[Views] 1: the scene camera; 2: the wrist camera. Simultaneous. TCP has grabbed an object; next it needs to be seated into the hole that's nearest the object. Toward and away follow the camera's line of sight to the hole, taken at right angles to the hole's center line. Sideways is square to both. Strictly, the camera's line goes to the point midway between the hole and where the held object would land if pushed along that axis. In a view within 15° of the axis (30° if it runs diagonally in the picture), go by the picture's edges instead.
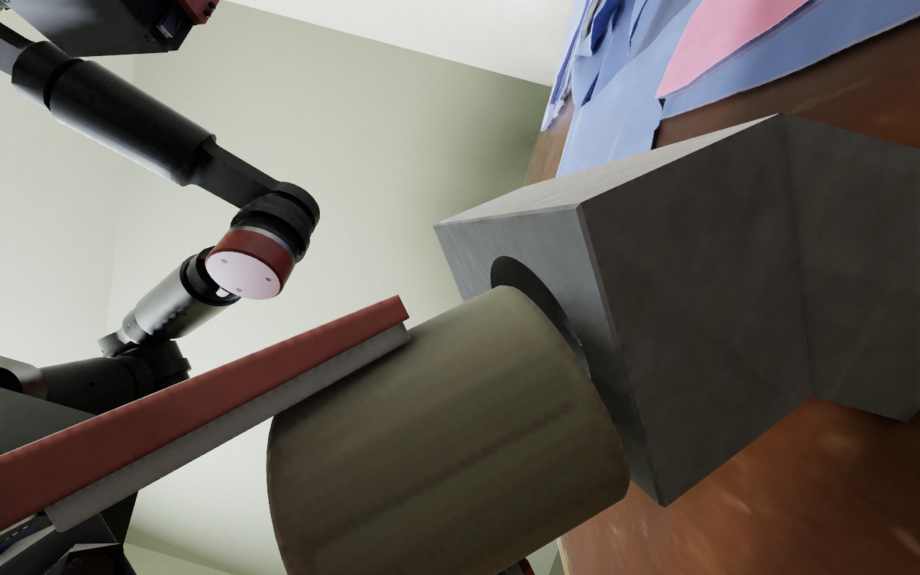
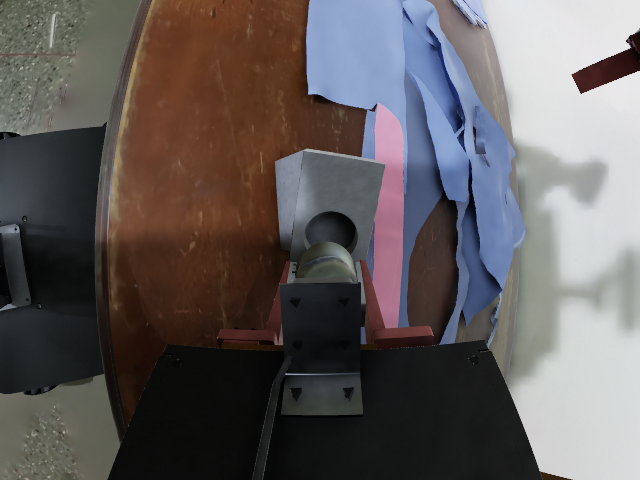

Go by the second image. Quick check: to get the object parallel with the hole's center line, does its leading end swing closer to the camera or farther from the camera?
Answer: closer

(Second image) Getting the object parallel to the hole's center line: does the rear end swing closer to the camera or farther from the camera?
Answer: farther

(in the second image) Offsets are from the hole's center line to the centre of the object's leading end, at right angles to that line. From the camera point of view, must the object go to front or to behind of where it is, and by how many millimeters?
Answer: To front, 19.5 mm

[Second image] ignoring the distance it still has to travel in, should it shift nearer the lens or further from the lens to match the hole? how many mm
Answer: nearer the lens, 19.5 mm

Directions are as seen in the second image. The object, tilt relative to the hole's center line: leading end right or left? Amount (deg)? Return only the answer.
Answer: right, 1°

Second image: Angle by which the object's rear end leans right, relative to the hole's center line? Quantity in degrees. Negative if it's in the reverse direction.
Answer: -1

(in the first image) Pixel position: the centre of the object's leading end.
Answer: (554, 379)

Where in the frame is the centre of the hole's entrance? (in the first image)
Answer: (532, 331)

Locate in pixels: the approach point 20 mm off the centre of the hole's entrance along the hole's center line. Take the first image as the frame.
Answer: (458, 370)

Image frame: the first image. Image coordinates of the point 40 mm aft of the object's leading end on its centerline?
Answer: (342, 492)

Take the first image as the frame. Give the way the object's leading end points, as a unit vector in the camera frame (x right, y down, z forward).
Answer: [0.90, -0.43, 0.11]

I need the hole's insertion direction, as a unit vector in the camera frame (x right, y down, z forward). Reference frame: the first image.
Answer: [0.88, -0.42, 0.22]

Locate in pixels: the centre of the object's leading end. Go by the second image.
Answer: (326, 267)

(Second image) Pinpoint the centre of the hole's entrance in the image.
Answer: (330, 237)

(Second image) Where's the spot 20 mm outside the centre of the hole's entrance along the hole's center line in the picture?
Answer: (331, 247)

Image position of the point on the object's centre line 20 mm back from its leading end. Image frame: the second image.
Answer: (326, 276)

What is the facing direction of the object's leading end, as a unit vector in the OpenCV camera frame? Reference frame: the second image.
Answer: [0.03, -0.22, 0.98]

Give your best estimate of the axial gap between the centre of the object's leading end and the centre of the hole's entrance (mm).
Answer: 7.5 mm

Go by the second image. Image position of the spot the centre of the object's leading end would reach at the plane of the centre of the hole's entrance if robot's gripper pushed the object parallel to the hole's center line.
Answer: (326, 263)

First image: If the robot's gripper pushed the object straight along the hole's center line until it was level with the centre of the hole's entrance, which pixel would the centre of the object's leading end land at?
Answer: (588, 359)
